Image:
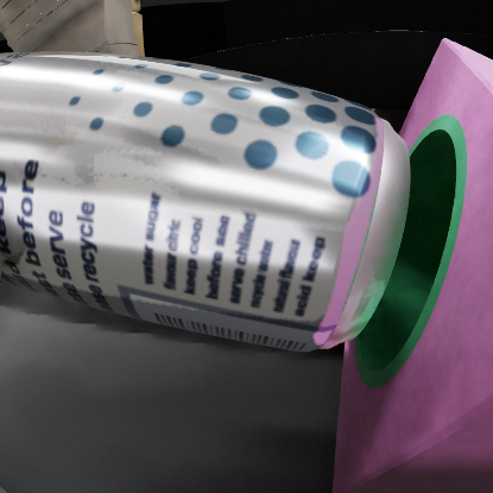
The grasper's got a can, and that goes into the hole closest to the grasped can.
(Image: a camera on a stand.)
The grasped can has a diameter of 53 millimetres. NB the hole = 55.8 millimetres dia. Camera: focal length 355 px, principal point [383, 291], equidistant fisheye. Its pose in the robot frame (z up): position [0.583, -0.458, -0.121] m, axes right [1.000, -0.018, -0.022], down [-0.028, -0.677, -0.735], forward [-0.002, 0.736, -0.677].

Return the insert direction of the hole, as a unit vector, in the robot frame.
[0.93, 0.00, -0.36]

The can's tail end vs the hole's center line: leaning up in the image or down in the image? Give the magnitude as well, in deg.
Down, 1°

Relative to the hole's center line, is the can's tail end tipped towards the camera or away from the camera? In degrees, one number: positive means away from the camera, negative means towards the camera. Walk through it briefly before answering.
Leading end at [366, 237]
50 mm back along its center line: [143, 186]
If it were straight, that would be at [153, 183]
The difference has a component of 9.9 px towards the camera
At about 1.93 px/mm, that's 9.9 / 1.93 = 5.1 mm
Its tail end leans asin(5.1 / 50) = 6° that way, so its leading end points away from the camera
Answer: -6

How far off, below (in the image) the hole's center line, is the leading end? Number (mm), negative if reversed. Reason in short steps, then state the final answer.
Leading end at [366, 237], hole at [396, 247]
Gap along the axis ≈ 7.4 mm
Pushed straight in, it lands at [397, 246]
Its miss has a component of 1.2 px up in the image
Scale that way ≈ 4.46 px/mm
Offset = 1.2 / 4.46 = 0.3 mm
Answer: -0.3

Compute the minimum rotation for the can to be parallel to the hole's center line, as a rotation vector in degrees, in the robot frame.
[-2, -2, -5]

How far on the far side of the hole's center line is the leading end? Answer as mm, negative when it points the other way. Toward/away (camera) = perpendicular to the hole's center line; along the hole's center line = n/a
-0.7

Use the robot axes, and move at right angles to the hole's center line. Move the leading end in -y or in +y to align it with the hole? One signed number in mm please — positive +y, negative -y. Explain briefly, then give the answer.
Move down in the image ≈ 0.3 mm, along [-0.31, -0.54, -0.78]
Move away from the camera ≈ 0.7 mm, along [-0.20, 0.84, -0.51]
y: 0.3 × -0.54 + 0.7 × 0.84 = 0.4 mm
Answer: 0.4

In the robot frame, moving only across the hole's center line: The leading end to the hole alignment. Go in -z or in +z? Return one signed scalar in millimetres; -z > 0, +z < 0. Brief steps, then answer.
Move down in the image ≈ 0.3 mm, along [-0.31, -0.54, -0.78]
Move away from the camera ≈ 0.7 mm, along [-0.20, 0.84, -0.51]
z: 0.3 × -0.78 + 0.7 × -0.51 = -0.6 mm
Answer: 0.6

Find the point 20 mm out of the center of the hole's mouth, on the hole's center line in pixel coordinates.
[310, 223]

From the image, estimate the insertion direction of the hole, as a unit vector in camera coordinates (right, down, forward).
[0.94, 0.24, 0.25]

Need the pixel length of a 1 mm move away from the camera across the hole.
1.1

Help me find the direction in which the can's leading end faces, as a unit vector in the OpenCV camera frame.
[0.92, 0.20, 0.34]

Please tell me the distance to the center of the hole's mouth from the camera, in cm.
8.0 cm
